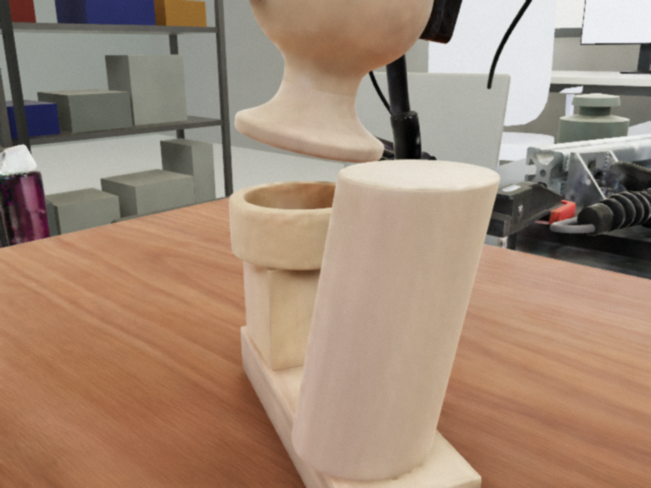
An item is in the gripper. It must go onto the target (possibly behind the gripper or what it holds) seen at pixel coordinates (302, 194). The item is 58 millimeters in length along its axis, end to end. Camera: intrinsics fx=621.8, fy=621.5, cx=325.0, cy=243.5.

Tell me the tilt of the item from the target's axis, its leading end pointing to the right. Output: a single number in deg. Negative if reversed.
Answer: -12.9
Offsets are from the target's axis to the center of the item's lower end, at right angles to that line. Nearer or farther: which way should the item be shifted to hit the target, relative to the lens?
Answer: Nearer
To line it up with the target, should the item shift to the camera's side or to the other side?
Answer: the camera's side
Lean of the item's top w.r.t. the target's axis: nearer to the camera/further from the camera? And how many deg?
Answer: nearer, 1.0°
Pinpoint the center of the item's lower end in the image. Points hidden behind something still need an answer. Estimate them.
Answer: [308, 143]
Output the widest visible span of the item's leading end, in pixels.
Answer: 151 px
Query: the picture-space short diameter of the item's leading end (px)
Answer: 24 px
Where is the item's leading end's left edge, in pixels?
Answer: [234, 127]
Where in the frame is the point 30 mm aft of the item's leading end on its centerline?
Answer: [331, 31]
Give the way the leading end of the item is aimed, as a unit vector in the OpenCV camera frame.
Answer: [-0.22, 0.93, 0.30]
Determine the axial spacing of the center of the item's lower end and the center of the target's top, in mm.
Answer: 13.8 mm
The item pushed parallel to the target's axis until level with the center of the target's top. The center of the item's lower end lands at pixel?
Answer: [308, 191]
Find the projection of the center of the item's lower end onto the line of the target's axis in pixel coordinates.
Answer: [301, 145]
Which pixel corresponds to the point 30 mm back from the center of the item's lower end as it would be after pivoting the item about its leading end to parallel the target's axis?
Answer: [306, 28]
